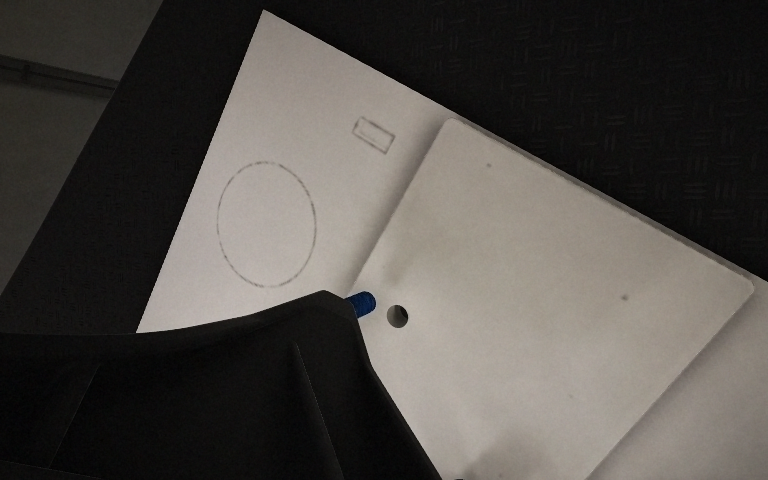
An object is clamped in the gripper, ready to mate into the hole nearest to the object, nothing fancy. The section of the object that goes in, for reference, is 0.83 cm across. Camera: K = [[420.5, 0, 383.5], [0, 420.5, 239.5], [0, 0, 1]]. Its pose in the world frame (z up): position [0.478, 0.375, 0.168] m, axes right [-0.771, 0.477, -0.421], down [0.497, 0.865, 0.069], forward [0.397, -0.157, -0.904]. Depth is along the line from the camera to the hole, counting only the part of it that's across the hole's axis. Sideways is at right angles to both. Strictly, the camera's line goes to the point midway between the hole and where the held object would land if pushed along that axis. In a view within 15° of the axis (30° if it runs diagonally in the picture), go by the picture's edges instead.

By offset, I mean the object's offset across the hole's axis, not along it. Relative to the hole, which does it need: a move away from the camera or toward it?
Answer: toward

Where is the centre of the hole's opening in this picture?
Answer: (397, 316)

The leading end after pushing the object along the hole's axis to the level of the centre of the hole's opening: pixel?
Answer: (380, 295)

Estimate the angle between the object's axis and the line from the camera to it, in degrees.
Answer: 34

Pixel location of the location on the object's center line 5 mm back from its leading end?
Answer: (359, 305)

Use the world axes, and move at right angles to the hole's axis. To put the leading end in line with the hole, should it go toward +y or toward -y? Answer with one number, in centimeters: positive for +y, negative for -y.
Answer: 1.02

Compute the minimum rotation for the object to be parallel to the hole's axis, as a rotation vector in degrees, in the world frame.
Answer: [0, -4, 0]

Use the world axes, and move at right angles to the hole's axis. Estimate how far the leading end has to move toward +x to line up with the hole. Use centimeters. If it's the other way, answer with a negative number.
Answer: -0.21

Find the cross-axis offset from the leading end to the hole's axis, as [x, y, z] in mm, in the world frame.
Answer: [-2.1, 10.2, 0.0]

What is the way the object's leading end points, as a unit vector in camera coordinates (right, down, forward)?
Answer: [0.48, -0.10, 0.87]

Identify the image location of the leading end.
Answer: (366, 301)

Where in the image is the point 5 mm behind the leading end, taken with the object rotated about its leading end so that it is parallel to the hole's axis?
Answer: (360, 304)

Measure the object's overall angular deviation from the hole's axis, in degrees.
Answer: 4
